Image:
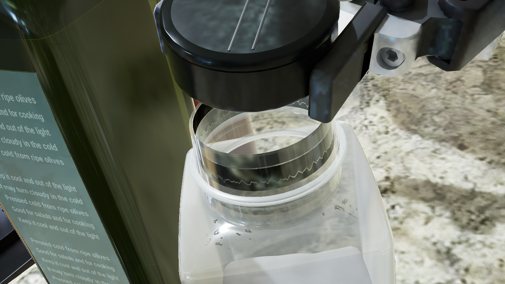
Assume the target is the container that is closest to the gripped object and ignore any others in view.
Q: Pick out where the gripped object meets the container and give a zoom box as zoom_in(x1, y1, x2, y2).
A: zoom_in(140, 0, 390, 250)
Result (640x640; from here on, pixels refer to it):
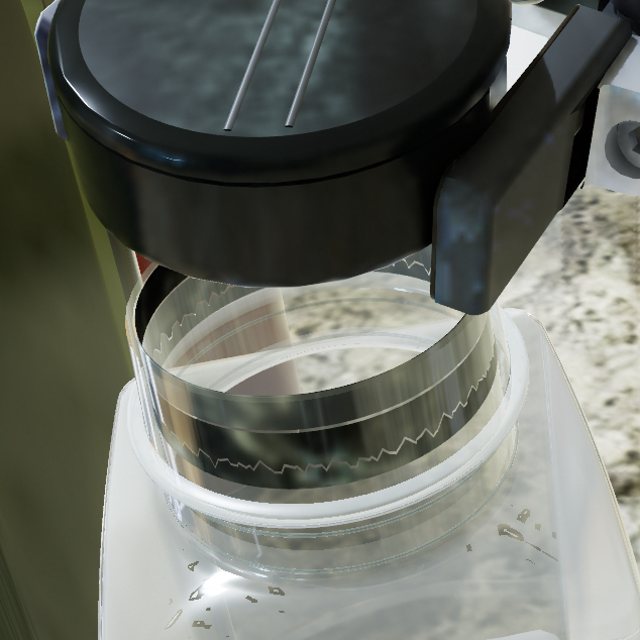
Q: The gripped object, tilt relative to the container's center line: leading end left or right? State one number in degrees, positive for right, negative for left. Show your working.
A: Leading end at (289, 136)
10 mm back along its center line: (282, 72)
If it were straight, that would be at (276, 64)
The difference has a component of 4.6 px right
At about 8.14 px/mm, that's 4.6 / 8.14 = 0.6 mm
Its top leans asin(0.6 / 10) = 3° that way, so its leading end points left
=> -3
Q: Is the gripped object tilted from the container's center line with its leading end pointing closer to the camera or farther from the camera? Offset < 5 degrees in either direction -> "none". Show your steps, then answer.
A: Leading end at (289, 136)
10 mm back along its center line: (282, 72)
If it were straight, that would be at (276, 64)
The difference has a component of 7.4 px closer to the camera
At about 3.46 px/mm, that's 7.4 / 3.46 = 2.1 mm
Its top leans asin(2.1 / 10) = 12° that way, so its leading end points farther from the camera
=> Farther
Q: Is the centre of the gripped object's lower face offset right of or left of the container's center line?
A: Right
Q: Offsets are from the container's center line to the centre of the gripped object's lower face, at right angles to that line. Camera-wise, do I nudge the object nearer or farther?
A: nearer
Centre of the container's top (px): (305, 282)
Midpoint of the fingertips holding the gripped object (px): (233, 187)
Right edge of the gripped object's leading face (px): (500, 107)
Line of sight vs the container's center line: 57 degrees
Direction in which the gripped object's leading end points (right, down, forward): [0.08, 0.65, 0.75]
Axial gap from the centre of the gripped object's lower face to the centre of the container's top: 17.4 mm
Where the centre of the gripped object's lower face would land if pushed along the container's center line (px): (309, 250)
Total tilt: 13 degrees
